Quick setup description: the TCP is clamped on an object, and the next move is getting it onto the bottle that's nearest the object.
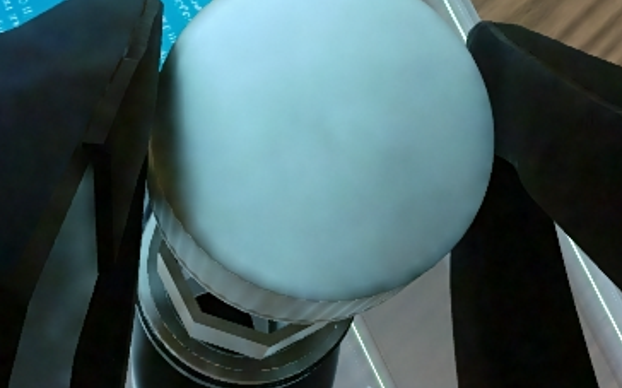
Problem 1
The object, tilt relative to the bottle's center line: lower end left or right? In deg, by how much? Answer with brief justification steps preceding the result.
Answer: Lower end at (301,166)
10 mm back along its center line: (316,140)
If it were straight, that would be at (316,134)
The difference has a component of 0.2 px left
At about 11.38 px/mm, that's 0.2 / 11.38 = 0.0 mm
Its upper end leans asin(0.0 / 10) = 0° that way
Answer: 0°
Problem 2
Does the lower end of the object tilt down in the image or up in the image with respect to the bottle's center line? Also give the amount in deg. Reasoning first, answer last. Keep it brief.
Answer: Lower end at (301,166)
10 mm back along its center line: (316,140)
If it were straight, that would be at (316,134)
The difference has a component of 6.0 px down in the image
At about 10.94 px/mm, that's 6.0 / 10.94 = 0.5 mm
Its upper end leans asin(0.5 / 10) = 3° that way, so its lower end points up in the image
Answer: 3° up
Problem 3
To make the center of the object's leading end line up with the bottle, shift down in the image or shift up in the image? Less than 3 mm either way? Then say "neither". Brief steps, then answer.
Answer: Lower end at (301,166), bottle at (260,244)
Gap along the axis ≈ 29.4 mm
Pushed straight on, it lands at (270,235)
Its miss has a component of 9.4 px up in the image
Scale that way ≈ 8.19 px/mm
Offset = 9.4 / 8.19 = 1.1 mm
Answer: neither
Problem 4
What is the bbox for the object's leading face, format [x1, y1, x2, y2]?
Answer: [146, 21, 453, 322]
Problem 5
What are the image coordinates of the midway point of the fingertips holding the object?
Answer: (308,55)
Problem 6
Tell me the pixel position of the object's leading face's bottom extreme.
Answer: (302,324)
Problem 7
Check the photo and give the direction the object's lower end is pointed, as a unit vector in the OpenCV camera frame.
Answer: [-0.08, 0.28, 0.96]
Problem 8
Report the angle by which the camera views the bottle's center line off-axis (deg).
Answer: 13
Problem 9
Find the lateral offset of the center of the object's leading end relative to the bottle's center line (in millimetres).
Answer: 1.6
